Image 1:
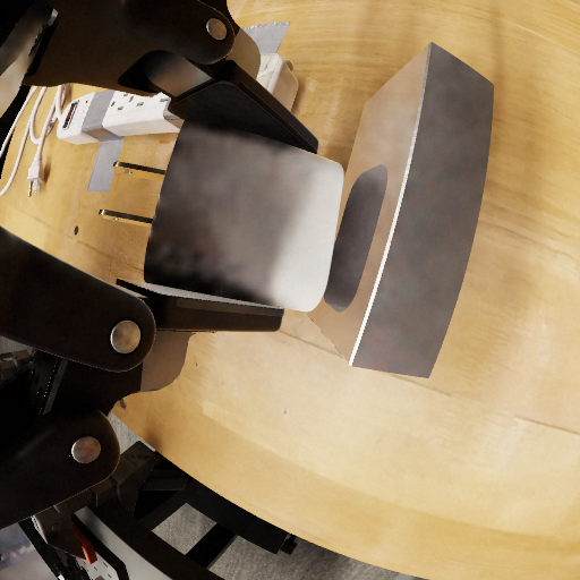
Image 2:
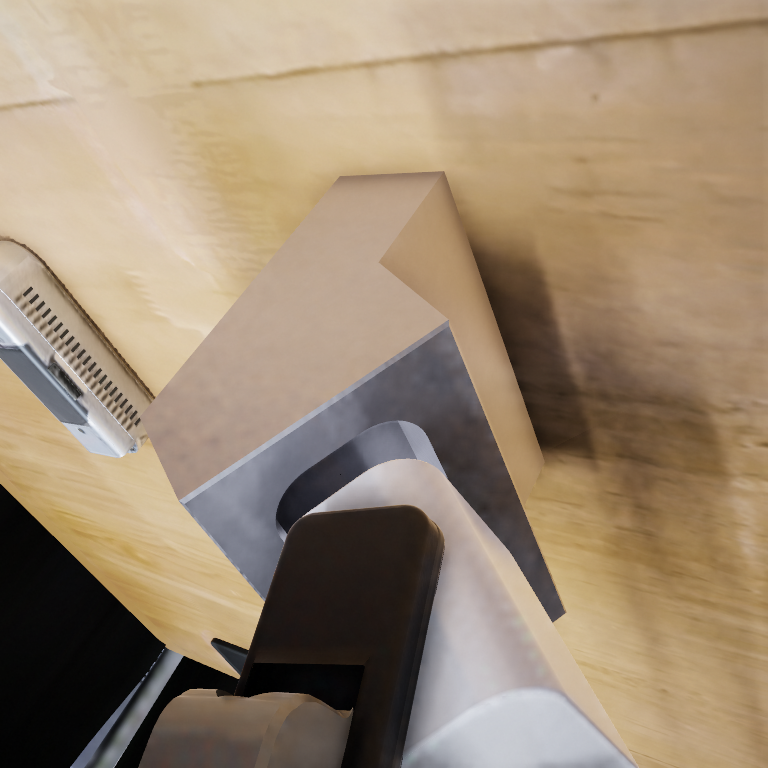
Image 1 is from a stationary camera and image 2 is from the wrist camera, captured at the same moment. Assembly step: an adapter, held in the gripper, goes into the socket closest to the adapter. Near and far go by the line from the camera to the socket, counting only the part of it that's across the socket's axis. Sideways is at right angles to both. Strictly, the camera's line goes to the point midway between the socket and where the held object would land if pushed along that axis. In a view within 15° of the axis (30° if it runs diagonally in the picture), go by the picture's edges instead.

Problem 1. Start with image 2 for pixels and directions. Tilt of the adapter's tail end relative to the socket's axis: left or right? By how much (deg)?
left, 10°

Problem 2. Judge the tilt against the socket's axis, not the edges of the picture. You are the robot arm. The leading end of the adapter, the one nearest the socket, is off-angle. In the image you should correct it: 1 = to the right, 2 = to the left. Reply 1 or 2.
2

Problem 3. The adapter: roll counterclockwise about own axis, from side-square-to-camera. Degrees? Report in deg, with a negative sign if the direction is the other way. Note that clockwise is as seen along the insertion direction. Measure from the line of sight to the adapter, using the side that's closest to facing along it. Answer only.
+15

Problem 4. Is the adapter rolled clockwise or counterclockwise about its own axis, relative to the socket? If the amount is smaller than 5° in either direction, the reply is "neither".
counterclockwise

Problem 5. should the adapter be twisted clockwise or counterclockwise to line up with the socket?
clockwise

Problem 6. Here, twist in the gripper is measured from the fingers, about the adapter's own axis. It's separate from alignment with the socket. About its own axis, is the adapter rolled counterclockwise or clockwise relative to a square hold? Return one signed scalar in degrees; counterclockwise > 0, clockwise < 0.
+1

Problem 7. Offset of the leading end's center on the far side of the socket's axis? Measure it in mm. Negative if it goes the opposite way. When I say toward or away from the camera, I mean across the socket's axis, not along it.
-3.6
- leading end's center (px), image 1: [313, 236]
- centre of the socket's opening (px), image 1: [352, 236]
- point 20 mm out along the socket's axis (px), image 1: [287, 215]
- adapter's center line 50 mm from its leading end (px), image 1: [134, 194]
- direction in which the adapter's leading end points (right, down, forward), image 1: [0.92, 0.18, 0.36]
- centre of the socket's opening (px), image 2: [381, 530]
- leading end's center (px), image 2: [405, 560]
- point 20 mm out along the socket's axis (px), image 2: [440, 607]
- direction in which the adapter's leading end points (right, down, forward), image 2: [-0.30, -0.54, 0.79]
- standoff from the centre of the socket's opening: 11.3 mm
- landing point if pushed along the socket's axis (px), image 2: [374, 518]
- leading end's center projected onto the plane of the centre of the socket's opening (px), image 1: [349, 248]
